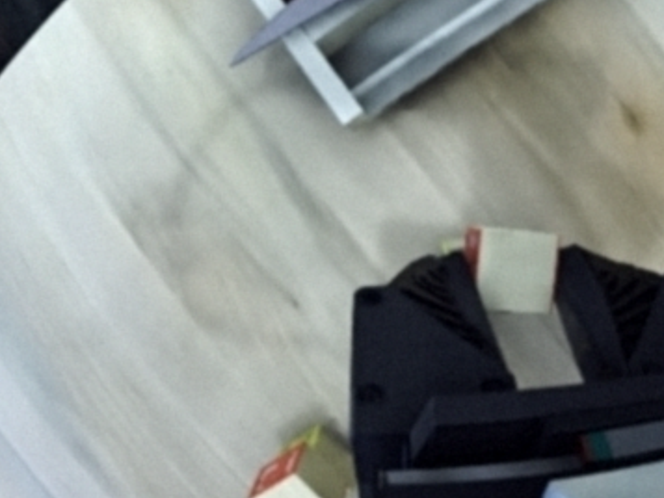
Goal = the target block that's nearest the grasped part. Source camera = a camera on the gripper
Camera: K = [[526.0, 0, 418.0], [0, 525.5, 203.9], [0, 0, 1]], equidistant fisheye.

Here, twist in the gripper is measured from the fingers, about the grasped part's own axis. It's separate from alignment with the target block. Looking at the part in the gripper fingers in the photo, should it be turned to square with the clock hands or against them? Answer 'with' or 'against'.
against
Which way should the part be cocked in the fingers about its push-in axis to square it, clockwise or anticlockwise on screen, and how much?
anticlockwise, 6°
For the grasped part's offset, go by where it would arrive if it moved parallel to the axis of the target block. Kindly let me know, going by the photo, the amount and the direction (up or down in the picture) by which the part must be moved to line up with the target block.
Down, 7.6 mm
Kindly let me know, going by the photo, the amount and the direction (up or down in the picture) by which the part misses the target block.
Up, 7.6 mm
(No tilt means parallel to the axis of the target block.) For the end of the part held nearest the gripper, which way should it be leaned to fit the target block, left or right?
left
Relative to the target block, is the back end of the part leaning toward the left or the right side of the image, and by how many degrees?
Toward the right side, 3 degrees
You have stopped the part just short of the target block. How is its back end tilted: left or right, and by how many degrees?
Right, 3°
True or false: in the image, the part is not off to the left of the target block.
True
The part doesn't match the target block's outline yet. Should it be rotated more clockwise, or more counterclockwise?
It should be rotated more counterclockwise.
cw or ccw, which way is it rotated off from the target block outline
cw
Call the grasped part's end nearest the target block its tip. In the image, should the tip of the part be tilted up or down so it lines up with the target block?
up
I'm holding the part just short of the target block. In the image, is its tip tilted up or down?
Down
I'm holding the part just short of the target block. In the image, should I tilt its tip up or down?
Up
